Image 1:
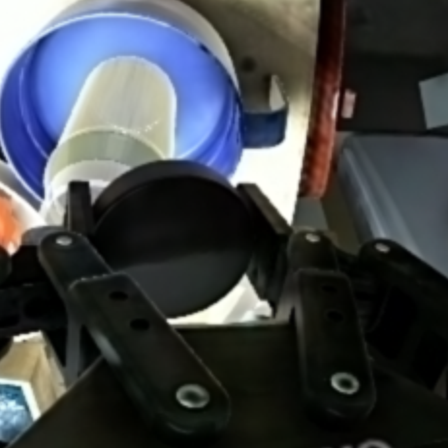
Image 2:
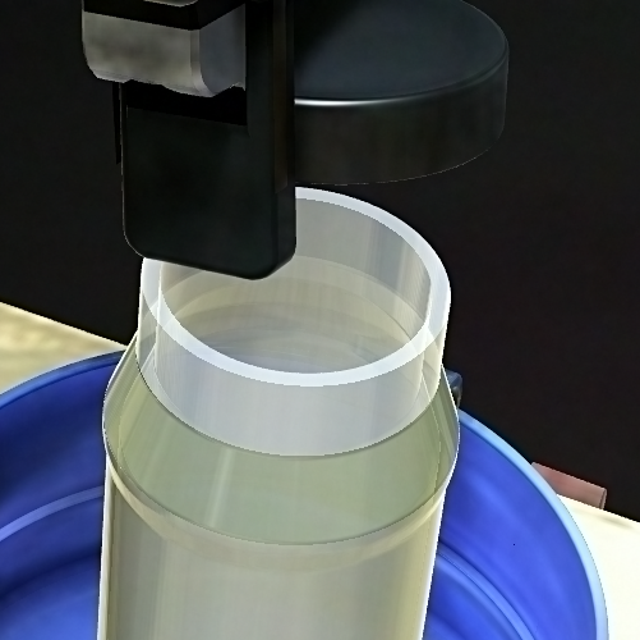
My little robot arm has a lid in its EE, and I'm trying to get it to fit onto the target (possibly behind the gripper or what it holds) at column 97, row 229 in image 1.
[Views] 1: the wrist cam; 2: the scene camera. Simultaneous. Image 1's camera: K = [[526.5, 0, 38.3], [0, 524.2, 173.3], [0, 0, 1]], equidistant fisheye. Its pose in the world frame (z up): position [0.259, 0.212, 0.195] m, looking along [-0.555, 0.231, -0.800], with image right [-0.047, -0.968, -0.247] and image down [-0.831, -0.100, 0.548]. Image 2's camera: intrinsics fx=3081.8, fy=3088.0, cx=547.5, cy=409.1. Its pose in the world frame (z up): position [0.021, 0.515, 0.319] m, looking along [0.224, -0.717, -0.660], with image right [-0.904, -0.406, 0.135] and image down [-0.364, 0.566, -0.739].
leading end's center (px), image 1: [166, 234]
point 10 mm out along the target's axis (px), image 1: [91, 249]
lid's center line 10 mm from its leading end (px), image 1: [171, 252]
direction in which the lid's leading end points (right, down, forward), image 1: [0.05, -0.42, 0.90]
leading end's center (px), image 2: [318, 111]
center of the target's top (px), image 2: [296, 282]
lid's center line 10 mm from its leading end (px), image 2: [321, 40]
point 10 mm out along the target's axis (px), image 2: [303, 222]
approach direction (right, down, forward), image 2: [-0.13, 0.74, 0.66]
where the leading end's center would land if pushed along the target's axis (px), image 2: [312, 168]
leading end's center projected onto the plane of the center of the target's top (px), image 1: [168, 214]

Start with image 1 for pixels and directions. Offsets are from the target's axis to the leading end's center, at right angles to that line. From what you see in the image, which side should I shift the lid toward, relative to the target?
The left

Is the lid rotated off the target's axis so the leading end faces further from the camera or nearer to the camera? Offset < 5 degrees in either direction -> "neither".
further

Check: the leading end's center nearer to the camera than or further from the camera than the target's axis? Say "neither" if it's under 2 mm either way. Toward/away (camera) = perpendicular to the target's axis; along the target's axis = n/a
nearer

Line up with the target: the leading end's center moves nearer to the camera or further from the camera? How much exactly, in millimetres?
11 mm further

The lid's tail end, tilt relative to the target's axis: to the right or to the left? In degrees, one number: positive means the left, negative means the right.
-11

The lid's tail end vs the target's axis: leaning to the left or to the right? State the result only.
right
